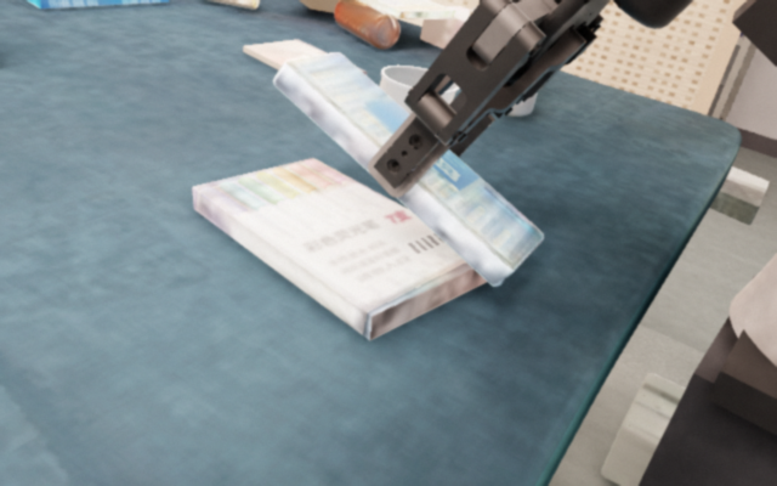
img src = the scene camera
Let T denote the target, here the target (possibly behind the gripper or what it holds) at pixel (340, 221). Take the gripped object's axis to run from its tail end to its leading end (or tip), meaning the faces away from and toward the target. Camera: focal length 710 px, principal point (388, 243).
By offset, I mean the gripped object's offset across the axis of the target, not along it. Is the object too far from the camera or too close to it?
Too far from the camera, by 5.0 mm.
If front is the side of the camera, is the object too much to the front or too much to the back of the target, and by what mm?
Too much to the back, 5.0 mm.
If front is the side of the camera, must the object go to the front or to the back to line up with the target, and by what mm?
To the front, 5.0 mm.
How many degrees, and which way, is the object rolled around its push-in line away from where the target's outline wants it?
15° counterclockwise.
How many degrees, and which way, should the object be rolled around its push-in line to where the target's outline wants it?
15° clockwise.
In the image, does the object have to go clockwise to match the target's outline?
Yes.
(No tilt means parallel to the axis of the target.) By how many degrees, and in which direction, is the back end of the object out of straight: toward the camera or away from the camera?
7°, toward the camera
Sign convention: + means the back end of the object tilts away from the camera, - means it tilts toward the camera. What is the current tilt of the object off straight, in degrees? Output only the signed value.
-7
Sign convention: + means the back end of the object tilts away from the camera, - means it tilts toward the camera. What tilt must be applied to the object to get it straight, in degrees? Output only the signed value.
+7
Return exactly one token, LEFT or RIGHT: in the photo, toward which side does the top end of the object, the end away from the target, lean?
RIGHT
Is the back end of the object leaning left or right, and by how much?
Right, 23°
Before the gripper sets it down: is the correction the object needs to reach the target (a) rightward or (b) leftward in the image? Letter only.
b
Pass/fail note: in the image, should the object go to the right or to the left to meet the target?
To the left
